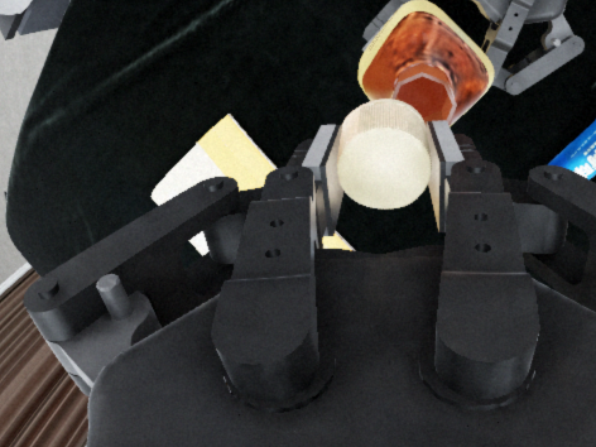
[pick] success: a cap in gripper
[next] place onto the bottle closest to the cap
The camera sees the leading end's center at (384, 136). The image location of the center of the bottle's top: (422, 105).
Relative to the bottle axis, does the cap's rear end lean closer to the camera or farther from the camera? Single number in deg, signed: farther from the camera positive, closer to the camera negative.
+4
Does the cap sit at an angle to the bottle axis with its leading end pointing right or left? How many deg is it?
Left, 6°
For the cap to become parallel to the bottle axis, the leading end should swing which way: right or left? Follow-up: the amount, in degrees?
Right, 6°
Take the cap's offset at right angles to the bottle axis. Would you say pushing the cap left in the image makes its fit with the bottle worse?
Yes
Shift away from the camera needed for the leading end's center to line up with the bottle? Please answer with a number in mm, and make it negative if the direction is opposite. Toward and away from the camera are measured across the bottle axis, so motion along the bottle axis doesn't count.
-13.0
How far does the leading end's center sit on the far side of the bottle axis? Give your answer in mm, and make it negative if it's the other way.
+13.0
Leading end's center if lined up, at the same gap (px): (422, 108)
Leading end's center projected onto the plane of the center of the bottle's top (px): (384, 133)
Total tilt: 7°
